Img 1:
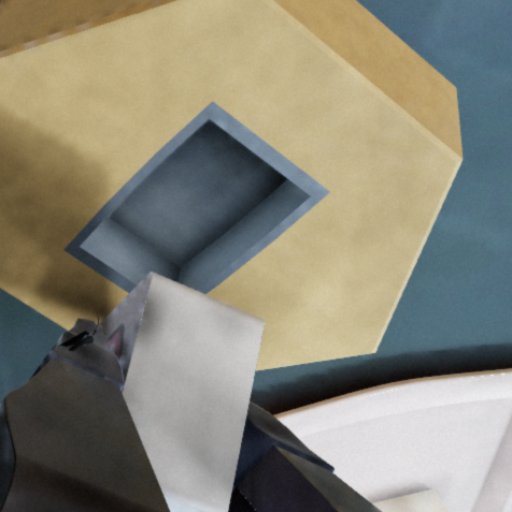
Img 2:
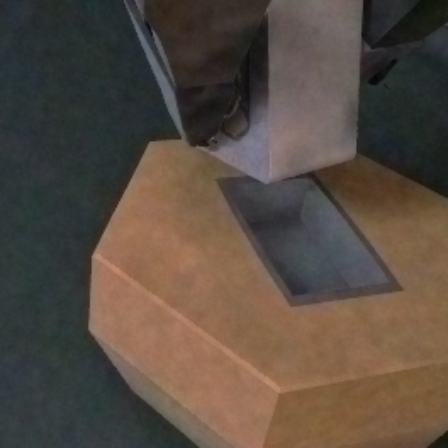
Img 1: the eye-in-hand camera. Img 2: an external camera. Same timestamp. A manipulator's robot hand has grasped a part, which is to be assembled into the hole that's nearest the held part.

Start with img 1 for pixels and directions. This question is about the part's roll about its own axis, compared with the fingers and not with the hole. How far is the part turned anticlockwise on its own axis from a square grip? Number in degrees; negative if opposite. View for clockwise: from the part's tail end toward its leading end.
7
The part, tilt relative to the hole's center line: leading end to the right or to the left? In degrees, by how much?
1° right
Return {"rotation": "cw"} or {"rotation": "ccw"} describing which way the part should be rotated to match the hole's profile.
{"rotation": "cw"}
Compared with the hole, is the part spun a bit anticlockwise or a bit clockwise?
anticlockwise
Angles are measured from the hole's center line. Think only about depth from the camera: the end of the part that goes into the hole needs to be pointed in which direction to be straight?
Away from the camera
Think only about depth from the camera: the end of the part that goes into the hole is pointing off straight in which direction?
Toward the camera
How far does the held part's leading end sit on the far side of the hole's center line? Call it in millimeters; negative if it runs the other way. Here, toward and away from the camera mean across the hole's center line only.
14.8
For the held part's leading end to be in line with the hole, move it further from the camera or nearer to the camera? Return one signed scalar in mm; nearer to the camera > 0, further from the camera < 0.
14.8
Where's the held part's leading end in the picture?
(165, 331)
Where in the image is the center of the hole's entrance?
(188, 222)
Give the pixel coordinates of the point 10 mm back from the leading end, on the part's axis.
(153, 379)
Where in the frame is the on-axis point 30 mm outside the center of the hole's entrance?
(163, 343)
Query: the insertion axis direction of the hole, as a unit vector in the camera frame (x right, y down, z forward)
[0.18, -0.72, 0.67]
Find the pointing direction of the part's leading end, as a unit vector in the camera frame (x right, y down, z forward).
[0.23, -0.87, 0.44]
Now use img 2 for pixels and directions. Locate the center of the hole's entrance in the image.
(302, 230)
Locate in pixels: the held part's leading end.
(261, 149)
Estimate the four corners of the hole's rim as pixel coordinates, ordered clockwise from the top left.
(223, 185), (312, 177), (392, 281), (290, 296)
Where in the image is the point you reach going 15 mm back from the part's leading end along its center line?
(260, 80)
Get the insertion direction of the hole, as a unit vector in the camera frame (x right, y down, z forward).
[-0.13, 0.76, 0.64]
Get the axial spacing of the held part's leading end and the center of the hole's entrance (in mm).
13.4
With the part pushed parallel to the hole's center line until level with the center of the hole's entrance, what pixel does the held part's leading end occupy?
(250, 199)
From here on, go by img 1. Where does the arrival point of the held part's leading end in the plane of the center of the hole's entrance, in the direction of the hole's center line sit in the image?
(176, 281)
